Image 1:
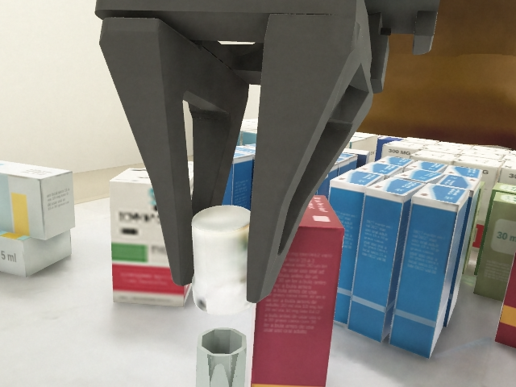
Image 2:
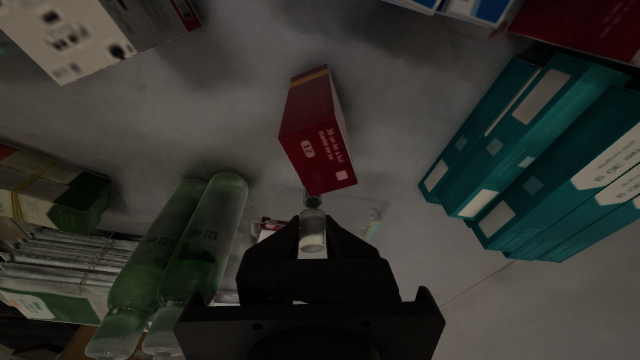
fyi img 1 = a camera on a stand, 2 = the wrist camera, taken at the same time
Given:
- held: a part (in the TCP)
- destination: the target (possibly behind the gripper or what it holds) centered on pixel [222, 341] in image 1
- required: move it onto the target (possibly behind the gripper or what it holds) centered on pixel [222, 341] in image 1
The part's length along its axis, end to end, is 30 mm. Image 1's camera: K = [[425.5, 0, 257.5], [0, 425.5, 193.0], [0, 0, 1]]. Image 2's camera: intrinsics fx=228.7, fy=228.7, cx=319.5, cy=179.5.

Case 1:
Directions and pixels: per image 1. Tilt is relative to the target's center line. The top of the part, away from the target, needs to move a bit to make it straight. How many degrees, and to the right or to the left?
5° to the right

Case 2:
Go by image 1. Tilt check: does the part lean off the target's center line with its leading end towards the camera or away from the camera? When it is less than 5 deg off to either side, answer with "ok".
Away

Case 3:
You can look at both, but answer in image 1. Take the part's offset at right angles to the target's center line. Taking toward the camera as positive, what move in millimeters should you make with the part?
2.6 mm

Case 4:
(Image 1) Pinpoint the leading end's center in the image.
[227, 295]

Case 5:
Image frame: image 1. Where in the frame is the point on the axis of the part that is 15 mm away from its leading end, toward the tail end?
[225, 257]

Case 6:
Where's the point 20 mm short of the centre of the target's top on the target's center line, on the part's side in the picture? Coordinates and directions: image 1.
[224, 287]

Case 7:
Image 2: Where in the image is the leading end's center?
[312, 214]

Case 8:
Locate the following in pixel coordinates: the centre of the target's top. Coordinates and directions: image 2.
[312, 202]

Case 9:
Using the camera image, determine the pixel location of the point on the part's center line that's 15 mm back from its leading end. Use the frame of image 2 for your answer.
[312, 231]

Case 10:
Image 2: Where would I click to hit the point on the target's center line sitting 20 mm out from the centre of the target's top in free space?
[312, 220]

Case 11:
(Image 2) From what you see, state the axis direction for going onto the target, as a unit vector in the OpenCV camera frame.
[-0.02, -0.66, 0.75]

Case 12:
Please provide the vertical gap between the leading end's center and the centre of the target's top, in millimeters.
15.5

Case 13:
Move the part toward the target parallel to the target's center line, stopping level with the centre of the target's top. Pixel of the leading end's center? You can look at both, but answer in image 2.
[312, 200]

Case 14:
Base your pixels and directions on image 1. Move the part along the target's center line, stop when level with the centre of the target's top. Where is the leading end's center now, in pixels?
[225, 336]

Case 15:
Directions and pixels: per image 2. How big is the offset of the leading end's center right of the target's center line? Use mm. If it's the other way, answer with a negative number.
0.0

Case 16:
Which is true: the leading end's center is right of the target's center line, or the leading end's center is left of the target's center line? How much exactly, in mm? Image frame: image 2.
0.0 mm
